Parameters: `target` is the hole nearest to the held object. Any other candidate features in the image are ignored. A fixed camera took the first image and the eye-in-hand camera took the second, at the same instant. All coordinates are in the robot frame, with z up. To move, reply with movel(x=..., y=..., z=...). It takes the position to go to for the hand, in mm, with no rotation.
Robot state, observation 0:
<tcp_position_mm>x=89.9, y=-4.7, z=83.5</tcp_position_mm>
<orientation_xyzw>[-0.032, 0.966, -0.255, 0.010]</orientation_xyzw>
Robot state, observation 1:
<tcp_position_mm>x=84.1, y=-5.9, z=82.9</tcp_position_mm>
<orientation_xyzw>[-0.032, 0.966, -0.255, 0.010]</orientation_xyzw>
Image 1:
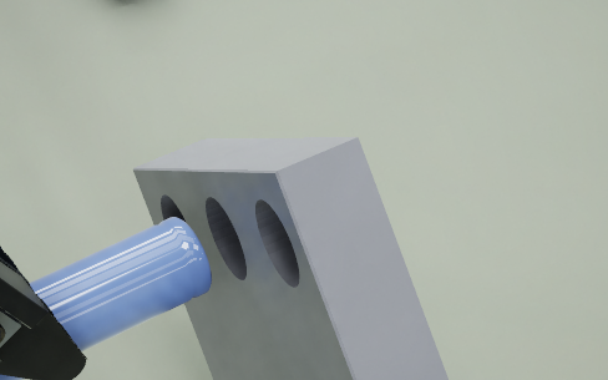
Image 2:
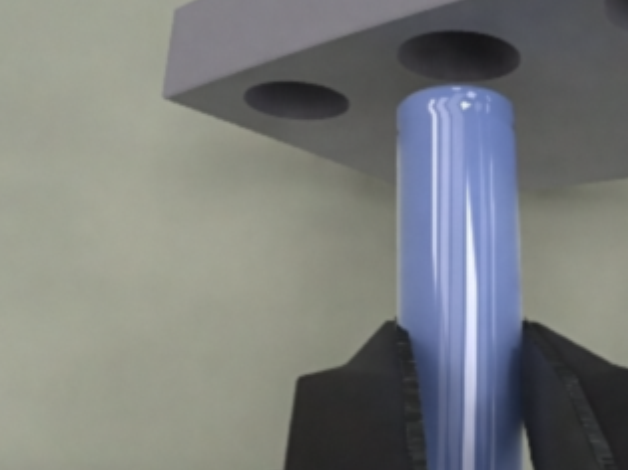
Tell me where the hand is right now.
x=84.1, y=-5.9, z=82.9
